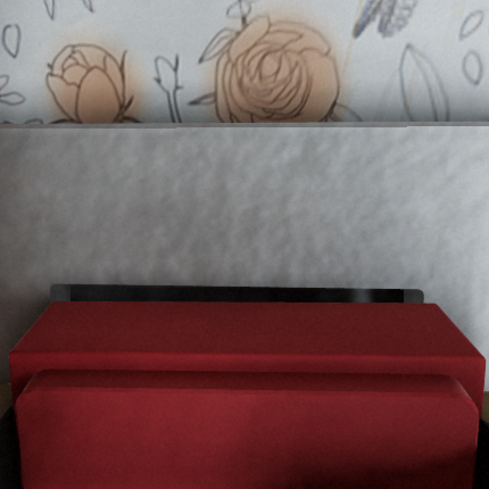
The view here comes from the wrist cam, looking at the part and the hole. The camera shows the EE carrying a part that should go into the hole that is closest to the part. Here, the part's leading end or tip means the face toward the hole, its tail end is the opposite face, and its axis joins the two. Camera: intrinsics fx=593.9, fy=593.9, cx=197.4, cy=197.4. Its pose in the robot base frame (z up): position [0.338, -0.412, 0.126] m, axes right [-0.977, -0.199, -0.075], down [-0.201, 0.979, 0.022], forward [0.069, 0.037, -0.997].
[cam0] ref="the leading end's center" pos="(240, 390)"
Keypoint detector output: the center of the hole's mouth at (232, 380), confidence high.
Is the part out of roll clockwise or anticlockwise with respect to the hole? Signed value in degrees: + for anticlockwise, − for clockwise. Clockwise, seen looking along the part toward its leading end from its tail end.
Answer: 1
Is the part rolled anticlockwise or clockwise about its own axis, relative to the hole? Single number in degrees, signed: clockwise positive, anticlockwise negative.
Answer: -1
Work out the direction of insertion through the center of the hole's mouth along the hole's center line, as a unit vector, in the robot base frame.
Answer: [0.00, 0.00, -1.00]
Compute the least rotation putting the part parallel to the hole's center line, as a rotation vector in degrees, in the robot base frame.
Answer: [10, 2, 0]
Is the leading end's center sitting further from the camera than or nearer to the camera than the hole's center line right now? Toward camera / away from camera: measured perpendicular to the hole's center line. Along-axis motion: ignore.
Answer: further
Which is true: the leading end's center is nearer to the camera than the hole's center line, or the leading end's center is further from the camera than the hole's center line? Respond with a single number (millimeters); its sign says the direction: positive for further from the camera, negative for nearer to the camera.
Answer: 1
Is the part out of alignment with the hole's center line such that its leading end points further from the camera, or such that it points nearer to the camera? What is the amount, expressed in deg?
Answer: nearer, 10°
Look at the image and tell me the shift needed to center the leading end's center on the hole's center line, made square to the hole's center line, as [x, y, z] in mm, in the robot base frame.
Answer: [1.6, -0.4, 0.0]
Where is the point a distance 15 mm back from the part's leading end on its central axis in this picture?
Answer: (241, 443)
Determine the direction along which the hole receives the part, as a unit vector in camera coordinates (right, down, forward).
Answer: [0.08, -0.02, 1.00]
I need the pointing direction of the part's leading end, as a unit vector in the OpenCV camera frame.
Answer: [0.07, -0.19, 0.98]
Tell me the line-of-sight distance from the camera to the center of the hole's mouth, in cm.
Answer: 10.9 cm
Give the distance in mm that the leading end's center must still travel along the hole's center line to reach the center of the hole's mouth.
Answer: 3 mm
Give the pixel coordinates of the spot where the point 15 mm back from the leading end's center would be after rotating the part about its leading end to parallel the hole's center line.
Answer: (240, 426)
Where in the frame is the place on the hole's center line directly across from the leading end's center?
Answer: (231, 386)
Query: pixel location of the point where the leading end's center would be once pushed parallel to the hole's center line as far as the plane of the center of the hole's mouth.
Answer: (240, 384)
